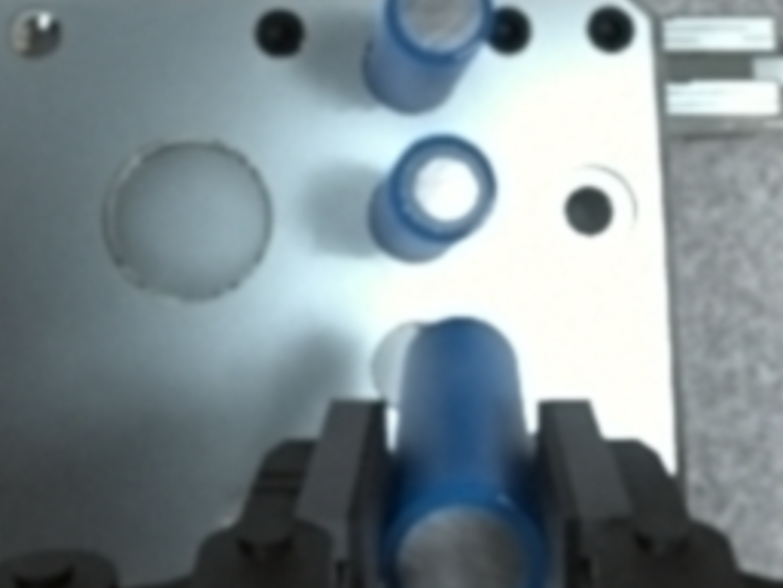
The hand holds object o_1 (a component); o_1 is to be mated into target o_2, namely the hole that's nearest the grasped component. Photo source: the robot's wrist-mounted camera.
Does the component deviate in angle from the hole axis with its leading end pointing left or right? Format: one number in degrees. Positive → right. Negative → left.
7
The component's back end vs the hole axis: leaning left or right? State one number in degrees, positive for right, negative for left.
-7
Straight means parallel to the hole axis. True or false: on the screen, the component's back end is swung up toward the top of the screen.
False
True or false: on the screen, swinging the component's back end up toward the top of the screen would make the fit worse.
False
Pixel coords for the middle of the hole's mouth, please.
(422, 368)
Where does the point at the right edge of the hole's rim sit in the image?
(469, 368)
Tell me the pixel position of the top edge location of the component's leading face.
(461, 311)
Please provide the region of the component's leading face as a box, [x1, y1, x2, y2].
[402, 311, 521, 425]
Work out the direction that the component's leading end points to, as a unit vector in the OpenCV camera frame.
[0.03, -0.22, 0.97]
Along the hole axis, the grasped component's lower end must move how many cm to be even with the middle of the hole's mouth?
Unclear from nearly end-on: about 5.30 to 8.00 cm. A side view would help.
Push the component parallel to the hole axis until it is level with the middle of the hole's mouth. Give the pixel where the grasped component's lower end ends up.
(421, 364)
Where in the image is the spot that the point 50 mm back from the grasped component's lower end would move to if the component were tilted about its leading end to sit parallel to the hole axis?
(521, 375)
